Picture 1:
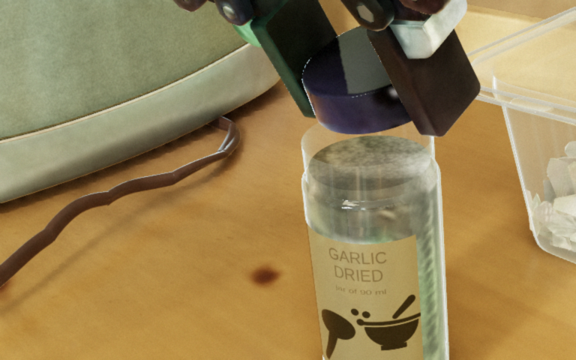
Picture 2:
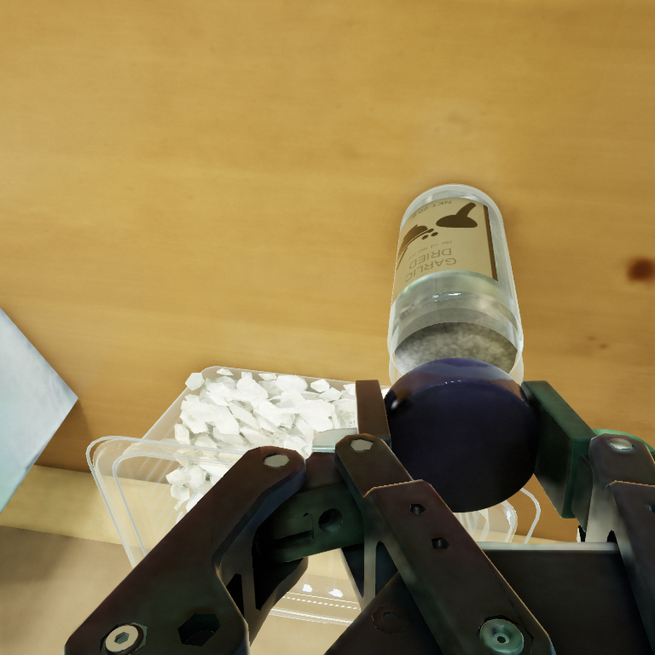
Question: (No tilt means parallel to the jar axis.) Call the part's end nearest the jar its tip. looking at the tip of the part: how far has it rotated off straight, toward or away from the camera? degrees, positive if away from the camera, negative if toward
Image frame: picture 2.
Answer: +14°
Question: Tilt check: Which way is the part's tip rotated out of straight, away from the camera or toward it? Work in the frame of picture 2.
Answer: The tip is rotated 14° away from the camera.
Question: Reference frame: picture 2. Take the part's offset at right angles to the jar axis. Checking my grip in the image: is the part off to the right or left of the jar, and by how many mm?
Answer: Left, 0.8 mm
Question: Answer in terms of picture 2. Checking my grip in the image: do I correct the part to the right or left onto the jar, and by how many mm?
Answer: Right, 0.8 mm
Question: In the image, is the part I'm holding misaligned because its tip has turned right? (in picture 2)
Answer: No
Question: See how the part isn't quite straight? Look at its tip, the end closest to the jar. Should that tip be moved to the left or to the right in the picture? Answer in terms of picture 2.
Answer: Right
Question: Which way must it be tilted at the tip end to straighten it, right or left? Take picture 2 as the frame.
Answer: right
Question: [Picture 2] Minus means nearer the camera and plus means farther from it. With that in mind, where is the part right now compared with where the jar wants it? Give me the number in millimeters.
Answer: +10.1 mm
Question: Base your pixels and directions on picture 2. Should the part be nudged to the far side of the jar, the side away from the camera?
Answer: No
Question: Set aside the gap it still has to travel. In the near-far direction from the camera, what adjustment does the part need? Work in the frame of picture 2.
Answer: Move it nearer the camera.
